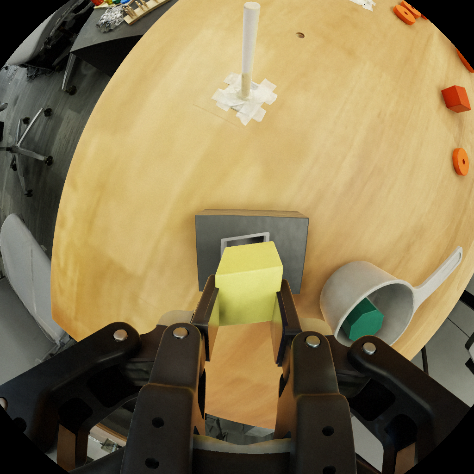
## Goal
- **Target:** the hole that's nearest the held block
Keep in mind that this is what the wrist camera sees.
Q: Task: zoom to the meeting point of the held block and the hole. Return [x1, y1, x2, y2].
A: [180, 180, 320, 320]
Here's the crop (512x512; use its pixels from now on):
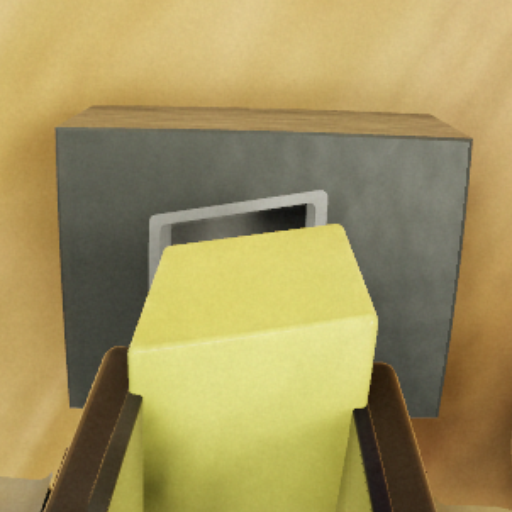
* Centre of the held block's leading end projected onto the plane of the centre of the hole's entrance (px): (250, 263)
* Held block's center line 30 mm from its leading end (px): (248, 421)
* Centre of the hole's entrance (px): (235, 288)
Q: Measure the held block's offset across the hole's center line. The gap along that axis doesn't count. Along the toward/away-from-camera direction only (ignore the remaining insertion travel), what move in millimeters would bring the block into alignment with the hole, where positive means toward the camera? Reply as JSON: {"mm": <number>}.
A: {"mm": -5}
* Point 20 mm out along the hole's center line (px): (232, 330)
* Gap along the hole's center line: 25 mm
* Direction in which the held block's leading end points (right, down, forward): [0.06, -0.30, 0.95]
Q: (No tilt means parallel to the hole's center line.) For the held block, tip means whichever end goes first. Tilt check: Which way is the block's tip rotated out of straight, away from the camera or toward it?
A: The tip is rotated 3° toward the camera.
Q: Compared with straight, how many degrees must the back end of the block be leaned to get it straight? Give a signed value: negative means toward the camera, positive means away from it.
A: -3°
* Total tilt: 3°
